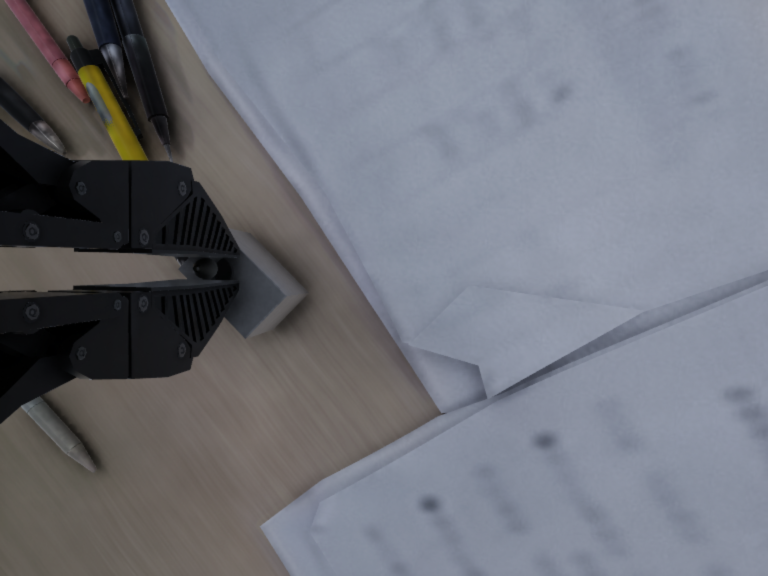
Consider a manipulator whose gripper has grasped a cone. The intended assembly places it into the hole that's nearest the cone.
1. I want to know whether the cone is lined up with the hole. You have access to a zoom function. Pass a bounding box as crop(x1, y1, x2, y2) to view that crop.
crop(140, 220, 260, 340)
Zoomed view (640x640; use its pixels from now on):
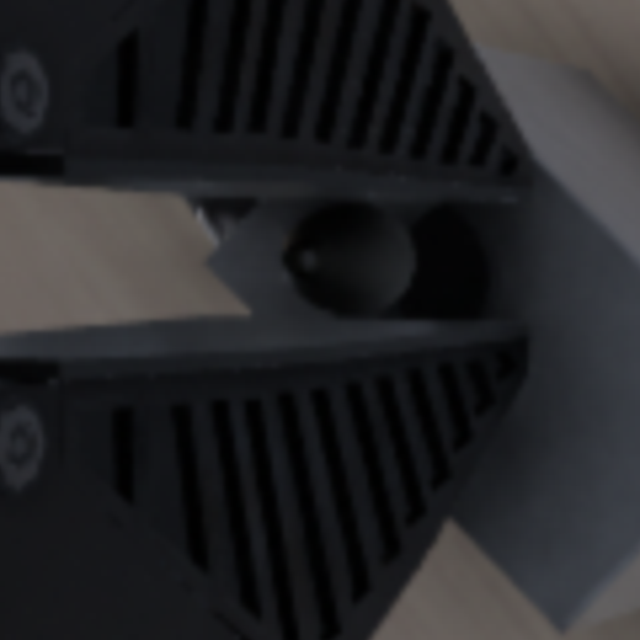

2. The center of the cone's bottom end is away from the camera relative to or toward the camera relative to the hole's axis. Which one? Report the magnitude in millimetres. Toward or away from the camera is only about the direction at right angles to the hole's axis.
away, 3.6 mm

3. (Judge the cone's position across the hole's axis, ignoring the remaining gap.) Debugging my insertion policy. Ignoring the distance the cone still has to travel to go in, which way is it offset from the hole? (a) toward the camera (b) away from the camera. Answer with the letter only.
b

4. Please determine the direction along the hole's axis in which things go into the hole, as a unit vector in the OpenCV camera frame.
[0.11, -0.03, 0.99]

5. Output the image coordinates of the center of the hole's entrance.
(406, 278)

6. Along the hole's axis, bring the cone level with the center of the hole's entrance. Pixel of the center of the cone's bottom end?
(365, 259)

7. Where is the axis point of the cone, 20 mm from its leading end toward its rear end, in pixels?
(300, 260)

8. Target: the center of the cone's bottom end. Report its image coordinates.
(355, 259)

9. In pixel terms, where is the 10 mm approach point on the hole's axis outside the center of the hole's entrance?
(347, 277)

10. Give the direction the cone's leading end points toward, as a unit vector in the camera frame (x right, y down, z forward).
[-0.17, -0.04, 0.98]

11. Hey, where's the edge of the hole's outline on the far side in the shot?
(325, 276)

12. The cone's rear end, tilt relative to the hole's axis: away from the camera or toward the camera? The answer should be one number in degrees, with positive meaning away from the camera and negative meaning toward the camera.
-16.1

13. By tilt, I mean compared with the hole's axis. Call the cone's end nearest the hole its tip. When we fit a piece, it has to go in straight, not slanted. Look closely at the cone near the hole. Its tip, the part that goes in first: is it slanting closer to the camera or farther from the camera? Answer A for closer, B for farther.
B

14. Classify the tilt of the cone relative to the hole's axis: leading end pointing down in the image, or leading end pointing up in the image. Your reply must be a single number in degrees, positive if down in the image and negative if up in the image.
-0.5

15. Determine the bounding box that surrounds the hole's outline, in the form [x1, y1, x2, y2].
[325, 192, 488, 363]

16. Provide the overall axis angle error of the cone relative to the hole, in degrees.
16.1°
